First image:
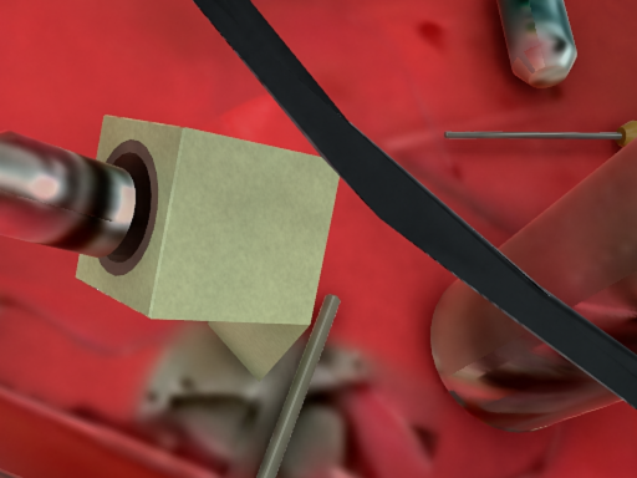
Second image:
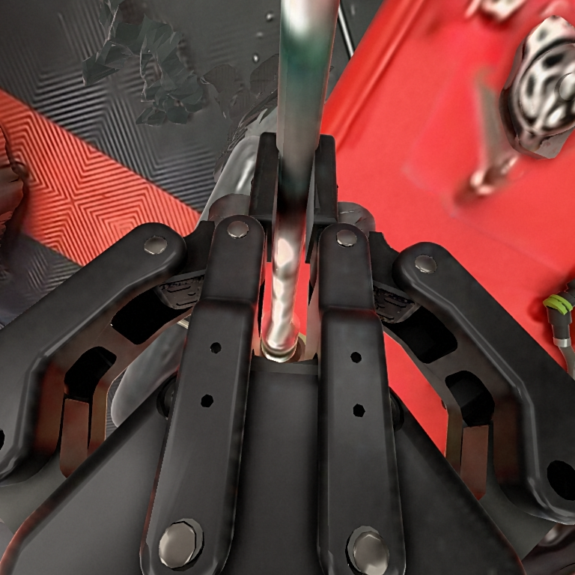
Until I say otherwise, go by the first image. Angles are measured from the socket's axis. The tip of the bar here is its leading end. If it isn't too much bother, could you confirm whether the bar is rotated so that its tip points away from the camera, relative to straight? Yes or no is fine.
Yes
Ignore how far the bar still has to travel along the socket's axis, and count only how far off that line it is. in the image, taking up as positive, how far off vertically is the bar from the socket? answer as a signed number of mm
-1.6 mm
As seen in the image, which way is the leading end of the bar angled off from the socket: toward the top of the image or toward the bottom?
bottom
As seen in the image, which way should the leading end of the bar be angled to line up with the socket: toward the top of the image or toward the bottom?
top
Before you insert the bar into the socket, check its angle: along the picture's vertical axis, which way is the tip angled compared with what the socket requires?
Down
